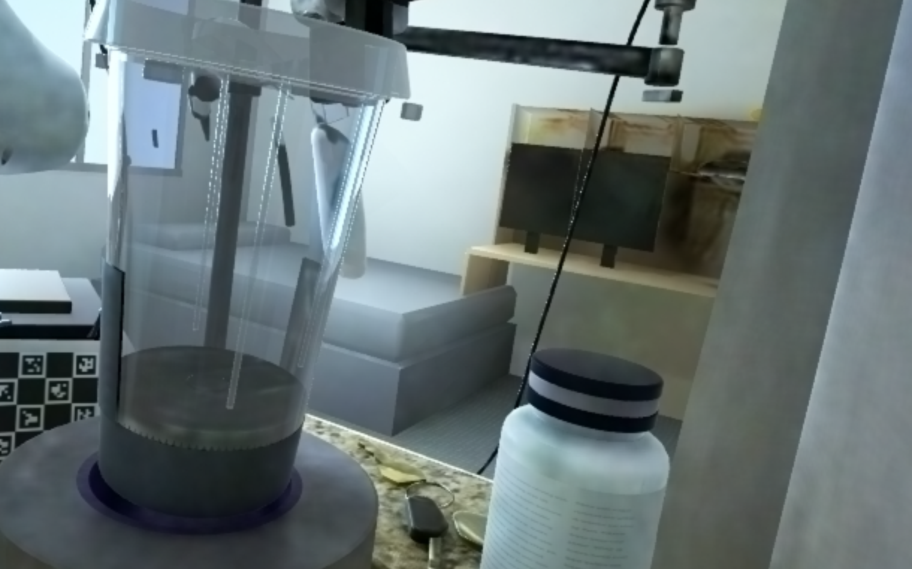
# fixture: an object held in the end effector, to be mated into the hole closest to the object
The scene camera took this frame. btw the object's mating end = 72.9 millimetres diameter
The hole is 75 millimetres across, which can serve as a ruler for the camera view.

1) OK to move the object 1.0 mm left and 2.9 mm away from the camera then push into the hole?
No. Tilt the object's tail end 2.3 deg left and 5.2 deg away from the camera, pivoting on its leading end. Then make that move, and push it straight in.
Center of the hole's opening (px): (192, 475)
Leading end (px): (196, 463)
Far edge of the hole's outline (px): (196, 435)
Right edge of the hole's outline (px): (291, 480)
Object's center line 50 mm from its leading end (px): (214, 337)
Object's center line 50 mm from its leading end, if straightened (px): (209, 333)
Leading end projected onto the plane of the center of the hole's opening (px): (195, 479)
